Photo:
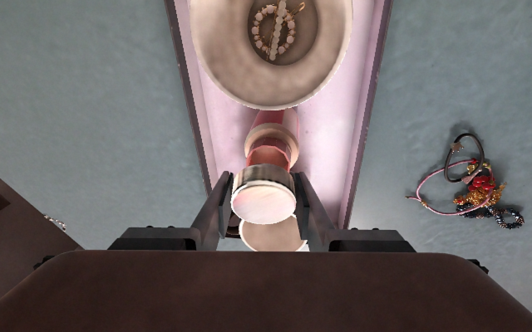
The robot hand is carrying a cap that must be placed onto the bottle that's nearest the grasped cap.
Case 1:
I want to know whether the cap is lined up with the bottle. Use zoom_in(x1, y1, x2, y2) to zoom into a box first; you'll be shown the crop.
zoom_in(190, 120, 320, 250)
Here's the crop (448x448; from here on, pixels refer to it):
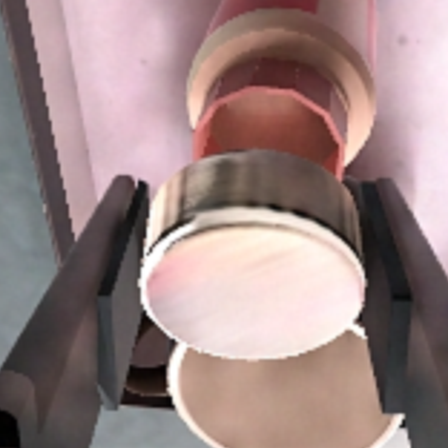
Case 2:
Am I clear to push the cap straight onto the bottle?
Not yet. Swing the cap's back end 9° left and 11° to the near side, pivoting on its leading end. Then slide it straight on.
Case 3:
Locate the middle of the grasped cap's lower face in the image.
(254, 221)
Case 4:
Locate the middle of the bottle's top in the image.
(267, 155)
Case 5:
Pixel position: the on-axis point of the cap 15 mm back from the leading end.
(253, 282)
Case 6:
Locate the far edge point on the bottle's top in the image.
(253, 217)
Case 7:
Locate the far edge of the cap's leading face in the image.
(237, 284)
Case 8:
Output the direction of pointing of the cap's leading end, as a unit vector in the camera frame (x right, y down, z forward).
[0.01, -0.69, 0.73]
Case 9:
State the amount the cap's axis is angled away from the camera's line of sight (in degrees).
48°
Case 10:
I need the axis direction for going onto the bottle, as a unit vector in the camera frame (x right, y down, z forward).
[0.12, -0.52, 0.85]
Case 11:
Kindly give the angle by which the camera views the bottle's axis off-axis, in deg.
32°
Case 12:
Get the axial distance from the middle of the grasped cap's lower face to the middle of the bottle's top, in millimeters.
26.0 mm
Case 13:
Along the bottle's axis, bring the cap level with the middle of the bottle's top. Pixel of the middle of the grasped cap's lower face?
(269, 154)
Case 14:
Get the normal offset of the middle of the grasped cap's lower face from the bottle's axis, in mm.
0.6 mm
